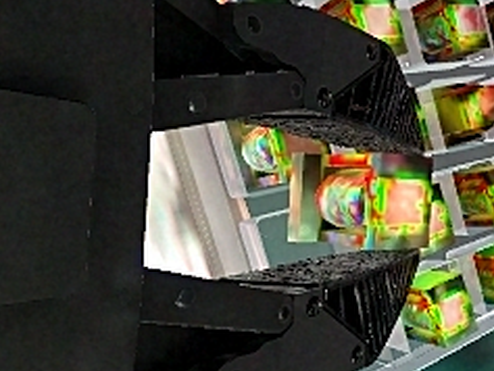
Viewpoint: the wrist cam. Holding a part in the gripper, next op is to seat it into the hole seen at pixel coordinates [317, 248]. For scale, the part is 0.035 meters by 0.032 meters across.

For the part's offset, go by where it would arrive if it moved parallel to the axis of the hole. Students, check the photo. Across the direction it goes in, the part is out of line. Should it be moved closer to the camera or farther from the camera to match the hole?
Farther

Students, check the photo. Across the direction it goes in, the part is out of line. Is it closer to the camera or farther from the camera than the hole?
Closer

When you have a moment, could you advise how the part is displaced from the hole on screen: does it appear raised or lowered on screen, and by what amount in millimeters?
Raised, 21.5 mm

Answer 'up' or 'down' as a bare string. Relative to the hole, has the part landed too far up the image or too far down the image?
up

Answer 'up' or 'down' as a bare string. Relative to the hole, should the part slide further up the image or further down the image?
down

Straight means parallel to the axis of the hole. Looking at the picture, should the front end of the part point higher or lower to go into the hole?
lower

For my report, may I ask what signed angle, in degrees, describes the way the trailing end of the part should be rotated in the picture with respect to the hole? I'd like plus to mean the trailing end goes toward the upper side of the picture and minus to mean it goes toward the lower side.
+4°

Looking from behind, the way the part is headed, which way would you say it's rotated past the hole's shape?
Clockwise.

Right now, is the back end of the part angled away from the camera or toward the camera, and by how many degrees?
Away from the camera, 5 degrees

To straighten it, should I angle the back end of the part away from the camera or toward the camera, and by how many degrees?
Toward the camera, 5 degrees
